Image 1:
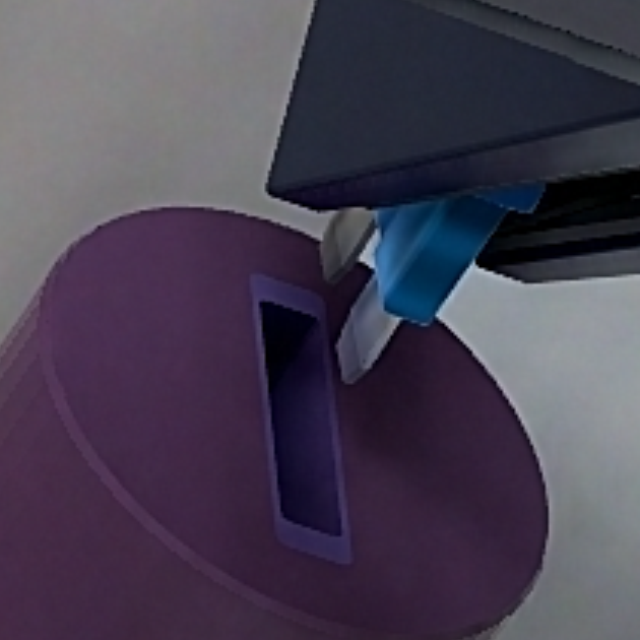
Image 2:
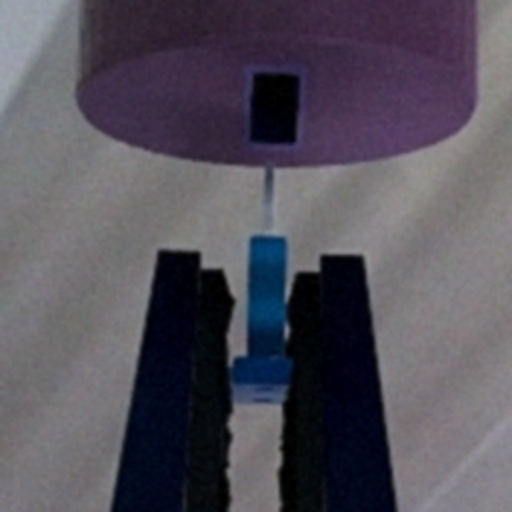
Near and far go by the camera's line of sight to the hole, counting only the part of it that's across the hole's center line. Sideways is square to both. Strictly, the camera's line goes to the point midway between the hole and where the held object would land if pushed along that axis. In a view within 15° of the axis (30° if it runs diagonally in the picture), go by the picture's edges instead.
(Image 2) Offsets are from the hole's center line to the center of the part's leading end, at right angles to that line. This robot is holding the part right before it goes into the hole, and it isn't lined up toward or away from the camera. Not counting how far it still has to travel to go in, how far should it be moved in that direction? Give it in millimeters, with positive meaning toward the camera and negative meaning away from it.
+5 mm

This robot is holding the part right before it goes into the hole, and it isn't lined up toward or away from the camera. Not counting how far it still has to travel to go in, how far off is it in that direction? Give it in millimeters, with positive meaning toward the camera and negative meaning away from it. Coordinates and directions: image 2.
-5 mm

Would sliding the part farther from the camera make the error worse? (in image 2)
Yes

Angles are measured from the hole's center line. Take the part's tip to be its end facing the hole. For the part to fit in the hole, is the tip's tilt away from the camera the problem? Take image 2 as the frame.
No

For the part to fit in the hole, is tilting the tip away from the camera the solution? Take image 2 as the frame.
Yes
